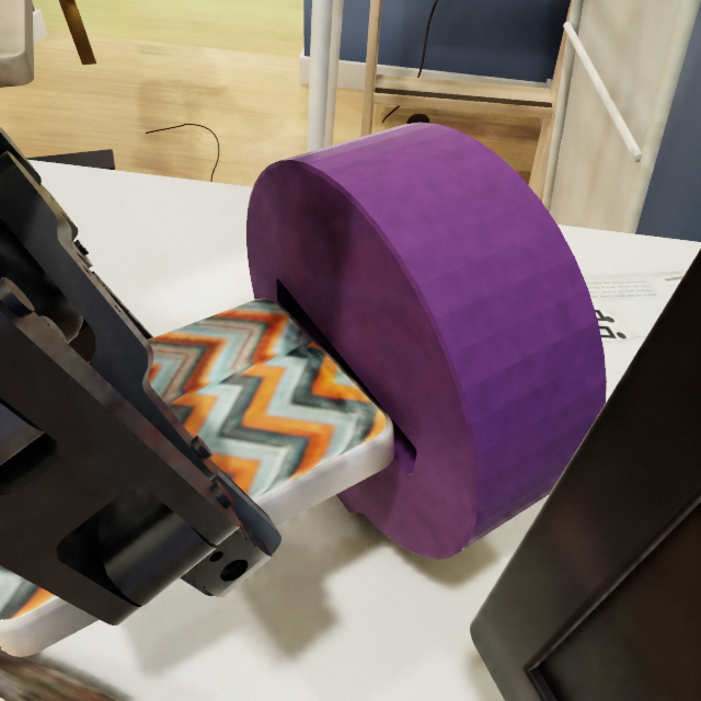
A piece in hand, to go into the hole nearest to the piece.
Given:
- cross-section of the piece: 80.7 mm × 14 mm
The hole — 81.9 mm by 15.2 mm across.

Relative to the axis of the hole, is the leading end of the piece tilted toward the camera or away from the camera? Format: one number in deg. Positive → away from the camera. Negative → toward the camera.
-0.7
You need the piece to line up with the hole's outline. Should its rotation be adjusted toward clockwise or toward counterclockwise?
It should be adjusted toward clockwise.
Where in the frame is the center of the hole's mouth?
x=338, y=369
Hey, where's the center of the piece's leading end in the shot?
x=329, y=367
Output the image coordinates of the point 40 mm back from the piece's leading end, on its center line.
x=211, y=419
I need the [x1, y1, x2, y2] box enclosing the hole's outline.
[276, 276, 417, 479]
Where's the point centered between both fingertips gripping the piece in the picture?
x=189, y=456
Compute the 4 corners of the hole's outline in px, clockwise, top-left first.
x=276, y=276, x=417, y=450, x=411, y=479, x=277, y=307
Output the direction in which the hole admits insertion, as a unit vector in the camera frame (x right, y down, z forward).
[0.84, -0.37, 0.39]
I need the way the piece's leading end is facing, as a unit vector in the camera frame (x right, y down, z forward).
[0.85, -0.37, 0.38]
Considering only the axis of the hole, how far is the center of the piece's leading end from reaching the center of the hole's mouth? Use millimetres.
2.5 mm
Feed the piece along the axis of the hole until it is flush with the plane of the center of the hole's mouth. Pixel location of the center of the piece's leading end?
x=336, y=364
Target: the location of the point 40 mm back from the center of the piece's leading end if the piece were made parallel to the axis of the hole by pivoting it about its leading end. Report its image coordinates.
x=212, y=419
